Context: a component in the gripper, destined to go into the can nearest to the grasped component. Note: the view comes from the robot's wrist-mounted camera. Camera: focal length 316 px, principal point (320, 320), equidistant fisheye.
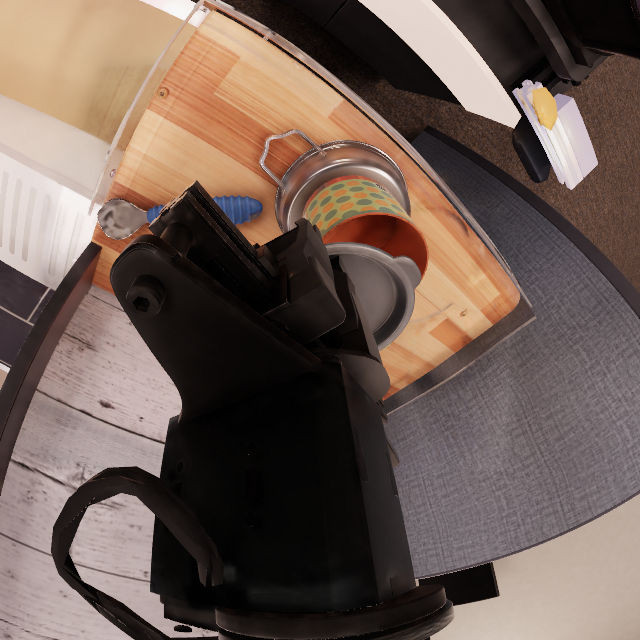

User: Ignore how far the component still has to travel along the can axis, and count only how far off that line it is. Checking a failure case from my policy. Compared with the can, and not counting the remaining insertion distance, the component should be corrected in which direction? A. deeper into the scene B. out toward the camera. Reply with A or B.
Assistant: A

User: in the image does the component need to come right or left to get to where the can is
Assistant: right

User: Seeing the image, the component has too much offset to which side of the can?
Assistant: The left

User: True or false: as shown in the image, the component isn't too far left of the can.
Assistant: False
